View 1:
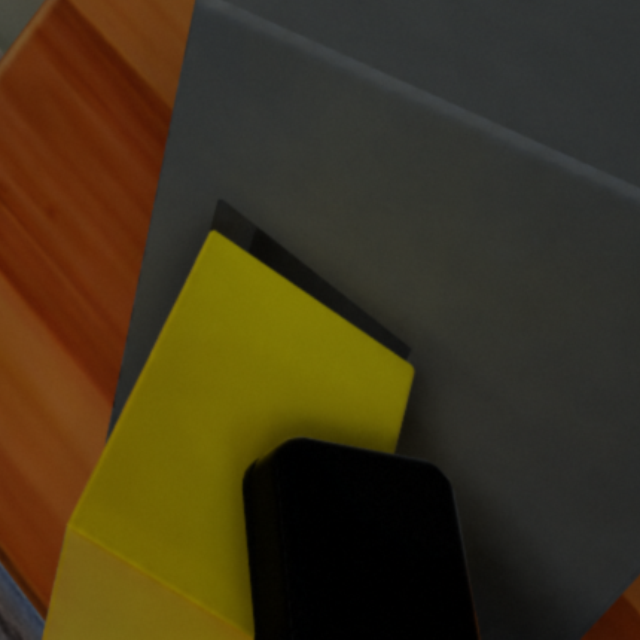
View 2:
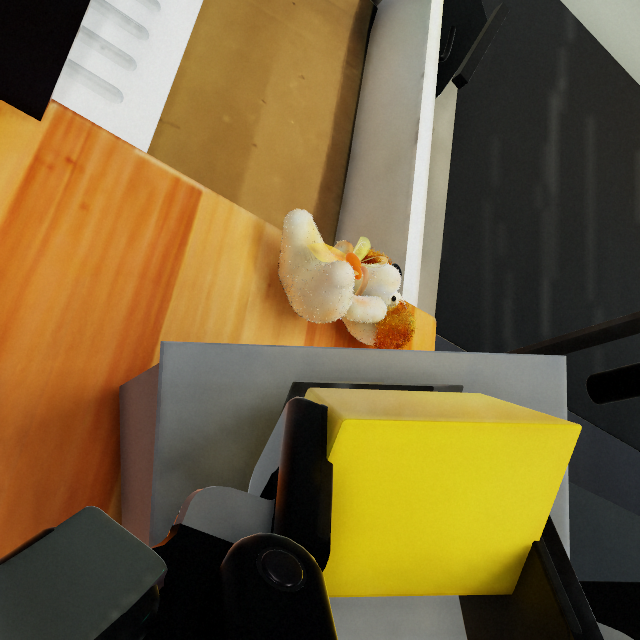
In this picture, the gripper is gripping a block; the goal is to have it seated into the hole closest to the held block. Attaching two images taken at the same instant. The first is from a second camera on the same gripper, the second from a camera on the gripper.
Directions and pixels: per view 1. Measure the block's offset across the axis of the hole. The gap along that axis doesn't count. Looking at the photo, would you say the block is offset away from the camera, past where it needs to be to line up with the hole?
No

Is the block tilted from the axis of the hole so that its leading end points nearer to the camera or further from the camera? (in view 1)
Further

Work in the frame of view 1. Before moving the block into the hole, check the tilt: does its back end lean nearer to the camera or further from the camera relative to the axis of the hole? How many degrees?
3 degrees nearer

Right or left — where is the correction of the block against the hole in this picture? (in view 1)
Left
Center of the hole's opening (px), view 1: (281, 374)
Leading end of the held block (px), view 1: (276, 401)
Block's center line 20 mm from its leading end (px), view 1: (227, 535)
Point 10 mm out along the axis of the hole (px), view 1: (249, 432)
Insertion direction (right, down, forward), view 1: [0.37, -0.60, 0.70]
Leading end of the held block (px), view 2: (372, 451)
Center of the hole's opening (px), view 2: (358, 443)
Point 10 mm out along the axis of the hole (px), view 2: (366, 447)
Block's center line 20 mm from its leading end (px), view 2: (397, 475)
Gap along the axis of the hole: 5.8 mm
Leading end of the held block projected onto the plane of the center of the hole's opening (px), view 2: (367, 449)
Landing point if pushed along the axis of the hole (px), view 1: (294, 368)

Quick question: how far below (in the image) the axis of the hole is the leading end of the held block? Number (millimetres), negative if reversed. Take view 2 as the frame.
1.3
